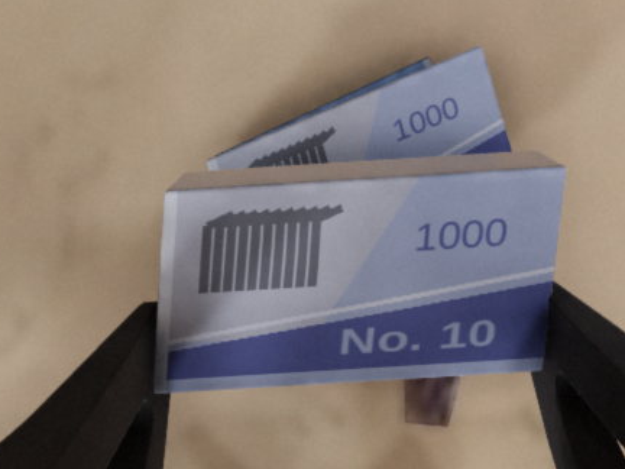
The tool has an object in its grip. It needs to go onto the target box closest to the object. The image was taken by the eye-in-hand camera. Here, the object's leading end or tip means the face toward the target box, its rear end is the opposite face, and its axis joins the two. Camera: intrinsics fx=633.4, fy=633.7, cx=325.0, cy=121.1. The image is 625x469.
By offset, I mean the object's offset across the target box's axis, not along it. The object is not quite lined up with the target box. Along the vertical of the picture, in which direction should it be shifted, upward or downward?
Upward

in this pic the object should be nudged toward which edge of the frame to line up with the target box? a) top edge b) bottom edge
a

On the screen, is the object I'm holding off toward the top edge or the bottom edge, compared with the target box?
bottom

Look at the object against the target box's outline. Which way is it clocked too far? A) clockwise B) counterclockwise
A

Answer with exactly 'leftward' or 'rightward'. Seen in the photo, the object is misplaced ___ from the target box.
leftward

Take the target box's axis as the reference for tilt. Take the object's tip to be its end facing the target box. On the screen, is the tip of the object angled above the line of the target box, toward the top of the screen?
Yes

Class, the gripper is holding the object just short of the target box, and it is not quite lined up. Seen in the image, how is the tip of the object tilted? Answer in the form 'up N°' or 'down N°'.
up 9°
